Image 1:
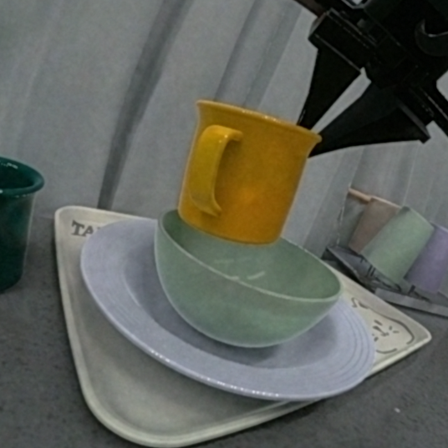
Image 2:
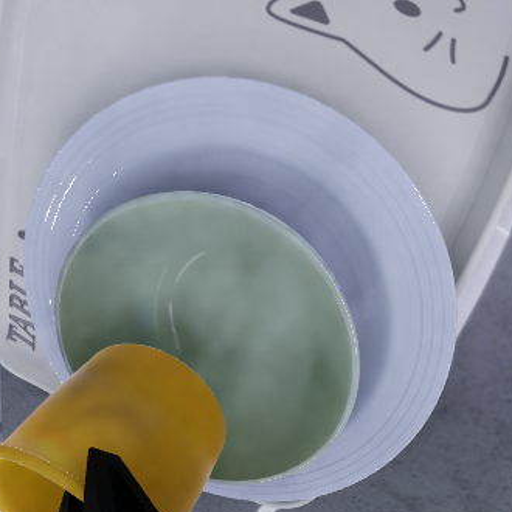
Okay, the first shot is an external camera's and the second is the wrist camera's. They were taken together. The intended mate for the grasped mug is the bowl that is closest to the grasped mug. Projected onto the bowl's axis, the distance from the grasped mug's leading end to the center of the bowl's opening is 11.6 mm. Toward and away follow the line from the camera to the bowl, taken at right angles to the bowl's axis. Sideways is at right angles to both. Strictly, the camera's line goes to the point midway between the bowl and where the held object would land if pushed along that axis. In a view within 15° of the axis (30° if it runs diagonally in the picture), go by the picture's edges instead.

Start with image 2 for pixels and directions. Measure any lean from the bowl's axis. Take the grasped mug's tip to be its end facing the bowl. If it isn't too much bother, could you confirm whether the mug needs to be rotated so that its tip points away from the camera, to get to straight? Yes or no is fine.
Yes
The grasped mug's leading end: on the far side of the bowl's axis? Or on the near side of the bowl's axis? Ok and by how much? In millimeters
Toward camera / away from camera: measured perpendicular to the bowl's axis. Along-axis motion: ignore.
Far side, 24 mm
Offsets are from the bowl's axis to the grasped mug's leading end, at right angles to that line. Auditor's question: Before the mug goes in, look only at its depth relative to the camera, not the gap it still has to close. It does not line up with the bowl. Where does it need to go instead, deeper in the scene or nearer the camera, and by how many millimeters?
Nearer the camera, 24 mm
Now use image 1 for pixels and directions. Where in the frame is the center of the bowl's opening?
(253, 247)
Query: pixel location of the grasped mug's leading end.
(228, 223)
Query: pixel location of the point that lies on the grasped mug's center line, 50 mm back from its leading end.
(250, 149)
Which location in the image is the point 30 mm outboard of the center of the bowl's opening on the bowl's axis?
(270, 207)
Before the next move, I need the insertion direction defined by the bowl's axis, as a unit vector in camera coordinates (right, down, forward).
[-0.36, 0.91, 0.20]
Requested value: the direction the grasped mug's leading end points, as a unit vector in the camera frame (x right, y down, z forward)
[-0.28, 0.92, 0.27]
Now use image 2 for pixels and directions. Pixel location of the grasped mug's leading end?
(153, 409)
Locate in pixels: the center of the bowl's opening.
(189, 360)
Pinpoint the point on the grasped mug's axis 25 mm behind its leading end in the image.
(123, 448)
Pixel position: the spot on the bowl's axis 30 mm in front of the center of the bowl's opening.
(158, 398)
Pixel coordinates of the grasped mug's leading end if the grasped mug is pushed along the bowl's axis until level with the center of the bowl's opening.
(164, 395)
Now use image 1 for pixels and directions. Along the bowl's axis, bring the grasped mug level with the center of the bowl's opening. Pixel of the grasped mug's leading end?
(222, 239)
